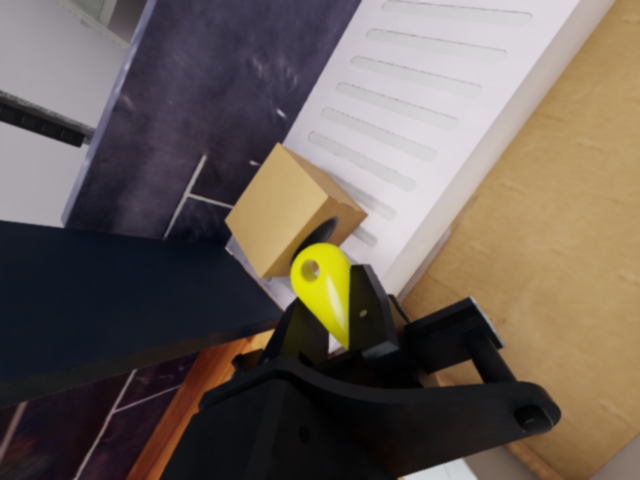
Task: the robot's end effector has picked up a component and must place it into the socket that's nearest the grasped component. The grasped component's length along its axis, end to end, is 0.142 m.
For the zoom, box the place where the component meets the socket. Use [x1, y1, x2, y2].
[230, 170, 390, 330]
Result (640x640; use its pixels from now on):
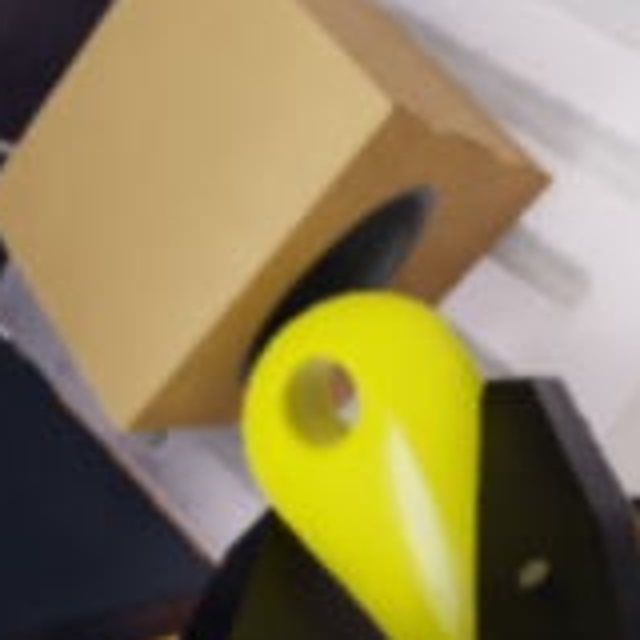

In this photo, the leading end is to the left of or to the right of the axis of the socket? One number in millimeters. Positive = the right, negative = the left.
-6.1

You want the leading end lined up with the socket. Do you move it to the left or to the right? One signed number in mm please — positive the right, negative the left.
6.1

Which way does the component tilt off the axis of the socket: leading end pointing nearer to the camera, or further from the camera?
Nearer

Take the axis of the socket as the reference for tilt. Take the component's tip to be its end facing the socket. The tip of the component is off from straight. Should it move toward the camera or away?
away

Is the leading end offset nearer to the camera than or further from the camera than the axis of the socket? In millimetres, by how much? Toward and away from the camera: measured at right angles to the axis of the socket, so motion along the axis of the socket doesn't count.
7.6 mm nearer

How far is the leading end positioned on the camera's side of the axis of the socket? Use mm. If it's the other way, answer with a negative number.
7.6

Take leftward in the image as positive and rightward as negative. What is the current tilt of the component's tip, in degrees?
-5°

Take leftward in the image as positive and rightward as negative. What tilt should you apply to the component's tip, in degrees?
5°
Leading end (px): (297, 320)
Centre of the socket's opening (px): (335, 292)
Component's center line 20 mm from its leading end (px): (383, 457)
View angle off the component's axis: 75°
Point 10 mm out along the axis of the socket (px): (378, 346)
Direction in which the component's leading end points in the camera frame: [-0.53, -0.81, 0.26]
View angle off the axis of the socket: 64°
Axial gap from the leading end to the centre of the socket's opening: 3.6 mm
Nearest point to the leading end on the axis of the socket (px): (350, 311)
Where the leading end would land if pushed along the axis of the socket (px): (282, 300)
